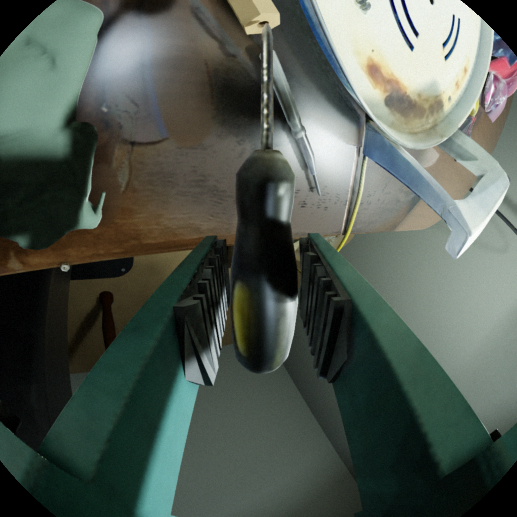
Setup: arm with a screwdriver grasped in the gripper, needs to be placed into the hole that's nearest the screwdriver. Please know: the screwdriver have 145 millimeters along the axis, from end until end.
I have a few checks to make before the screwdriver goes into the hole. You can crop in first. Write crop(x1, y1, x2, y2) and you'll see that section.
crop(220, 0, 320, 100)
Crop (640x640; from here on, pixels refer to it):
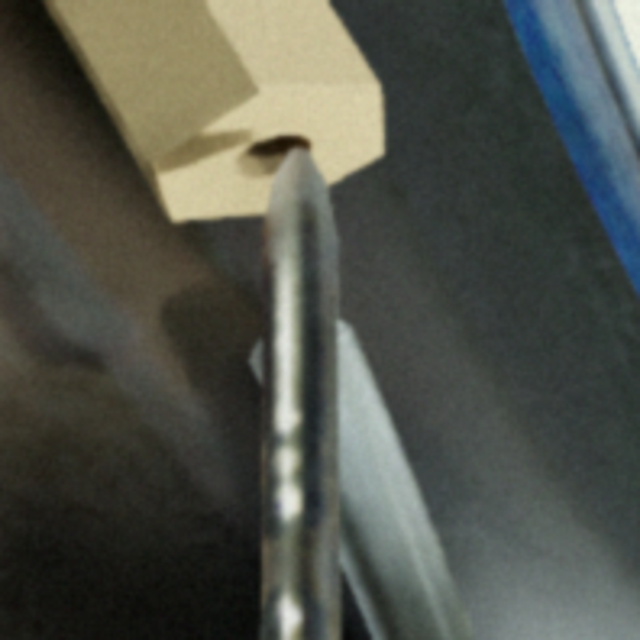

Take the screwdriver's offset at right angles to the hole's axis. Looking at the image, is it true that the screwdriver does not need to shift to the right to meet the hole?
Yes

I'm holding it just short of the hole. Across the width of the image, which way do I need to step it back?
To the left.

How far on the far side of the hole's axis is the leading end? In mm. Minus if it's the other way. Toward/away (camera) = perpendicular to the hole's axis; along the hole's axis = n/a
-3.6

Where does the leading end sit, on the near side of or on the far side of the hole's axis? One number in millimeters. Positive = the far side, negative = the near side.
-3.6

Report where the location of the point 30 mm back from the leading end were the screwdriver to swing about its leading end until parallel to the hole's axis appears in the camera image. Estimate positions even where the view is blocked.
[501, 551]

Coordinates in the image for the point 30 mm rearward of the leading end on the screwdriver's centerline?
[292, 558]

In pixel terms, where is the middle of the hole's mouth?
[272, 156]

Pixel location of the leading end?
[299, 152]

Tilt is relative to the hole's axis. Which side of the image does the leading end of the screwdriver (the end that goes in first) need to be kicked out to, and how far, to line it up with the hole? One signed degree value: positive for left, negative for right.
20°

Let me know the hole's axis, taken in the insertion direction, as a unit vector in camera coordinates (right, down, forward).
[-0.37, -0.84, -0.40]

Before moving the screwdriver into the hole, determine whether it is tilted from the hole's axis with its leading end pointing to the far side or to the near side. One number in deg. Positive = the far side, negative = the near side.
12

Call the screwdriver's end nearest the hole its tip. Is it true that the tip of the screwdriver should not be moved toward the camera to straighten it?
No

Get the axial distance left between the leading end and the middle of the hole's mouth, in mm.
2.6 mm

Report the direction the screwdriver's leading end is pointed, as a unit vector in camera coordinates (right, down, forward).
[0.02, -0.94, -0.35]

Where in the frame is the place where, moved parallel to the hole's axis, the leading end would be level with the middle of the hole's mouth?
[282, 123]
